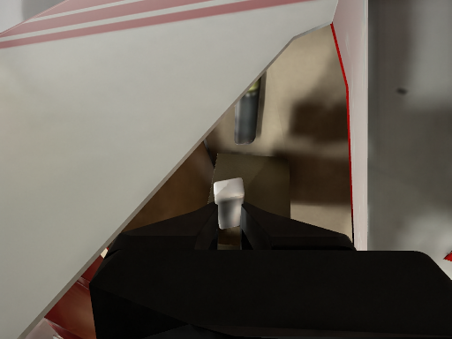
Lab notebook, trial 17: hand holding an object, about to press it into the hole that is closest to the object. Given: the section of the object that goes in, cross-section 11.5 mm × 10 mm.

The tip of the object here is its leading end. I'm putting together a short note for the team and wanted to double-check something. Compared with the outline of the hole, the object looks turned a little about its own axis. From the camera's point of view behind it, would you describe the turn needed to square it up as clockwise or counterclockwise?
Clockwise
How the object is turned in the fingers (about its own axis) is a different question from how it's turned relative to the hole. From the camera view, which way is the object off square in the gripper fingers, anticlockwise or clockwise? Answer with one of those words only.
anticlockwise
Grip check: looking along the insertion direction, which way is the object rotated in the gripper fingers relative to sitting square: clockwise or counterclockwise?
Counterclockwise
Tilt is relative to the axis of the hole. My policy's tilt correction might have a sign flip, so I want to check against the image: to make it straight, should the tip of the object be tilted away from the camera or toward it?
The tip should be tilted toward the camera.
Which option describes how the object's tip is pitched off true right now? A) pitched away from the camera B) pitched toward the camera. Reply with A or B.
A
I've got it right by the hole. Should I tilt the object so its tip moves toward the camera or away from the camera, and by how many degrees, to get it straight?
Tip toward the camera, 7°
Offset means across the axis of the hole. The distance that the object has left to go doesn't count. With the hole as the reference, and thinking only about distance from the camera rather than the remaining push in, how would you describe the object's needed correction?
Closer to the camera
